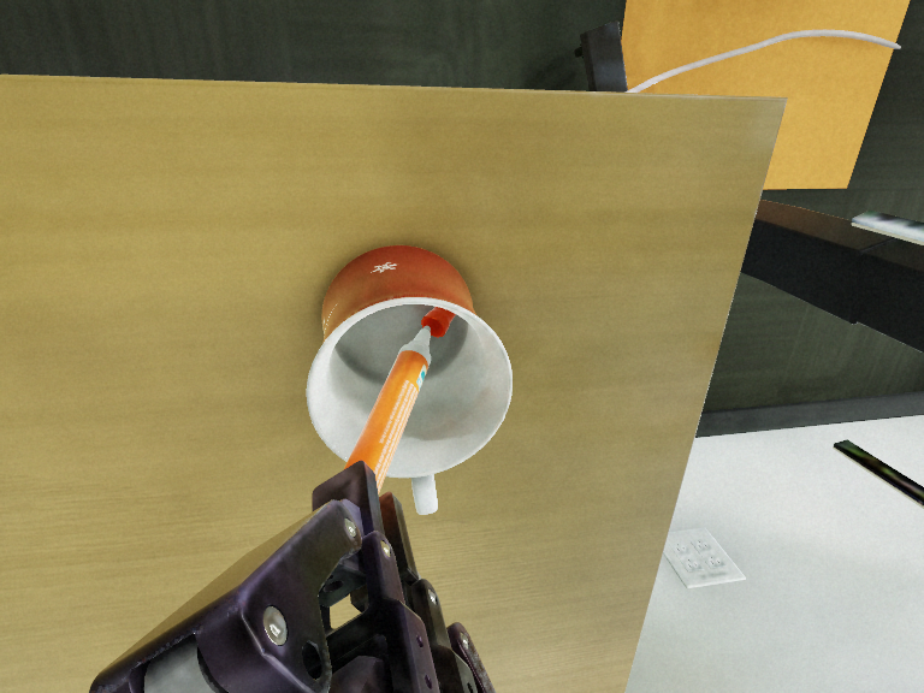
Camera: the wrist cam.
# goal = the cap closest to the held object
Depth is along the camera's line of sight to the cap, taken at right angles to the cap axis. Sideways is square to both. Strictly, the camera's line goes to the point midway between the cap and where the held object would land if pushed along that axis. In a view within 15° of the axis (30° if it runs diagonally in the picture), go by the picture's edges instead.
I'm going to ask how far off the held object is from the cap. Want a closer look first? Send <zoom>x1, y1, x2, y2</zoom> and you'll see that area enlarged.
<zoom>350, 270, 480, 400</zoom>
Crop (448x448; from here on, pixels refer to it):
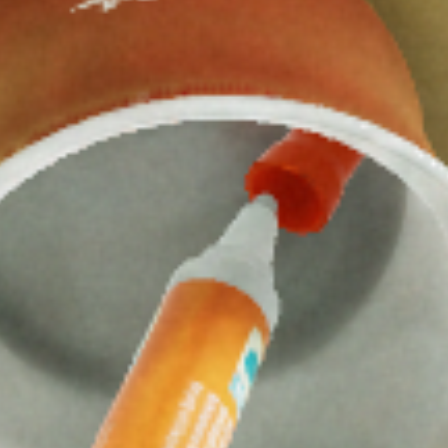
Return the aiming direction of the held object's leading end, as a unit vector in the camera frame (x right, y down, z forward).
[0.20, -0.61, 0.76]
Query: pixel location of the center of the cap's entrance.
(286, 198)
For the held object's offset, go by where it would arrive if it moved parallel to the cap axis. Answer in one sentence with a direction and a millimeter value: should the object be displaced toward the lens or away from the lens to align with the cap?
It should be displaced 3 mm away from the lens.
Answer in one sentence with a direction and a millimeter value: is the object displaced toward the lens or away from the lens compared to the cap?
It is displaced 3 mm toward the lens.
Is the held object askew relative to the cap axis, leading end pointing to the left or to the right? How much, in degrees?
left, 9 degrees
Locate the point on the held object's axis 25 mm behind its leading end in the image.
(224, 299)
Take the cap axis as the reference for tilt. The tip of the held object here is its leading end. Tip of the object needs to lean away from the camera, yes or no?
No
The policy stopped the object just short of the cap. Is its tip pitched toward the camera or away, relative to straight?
Its tip is pitched away from the camera.
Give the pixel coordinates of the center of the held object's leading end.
(267, 200)
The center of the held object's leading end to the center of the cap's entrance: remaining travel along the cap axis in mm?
5 mm
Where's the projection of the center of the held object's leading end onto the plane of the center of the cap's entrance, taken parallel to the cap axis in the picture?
(282, 181)
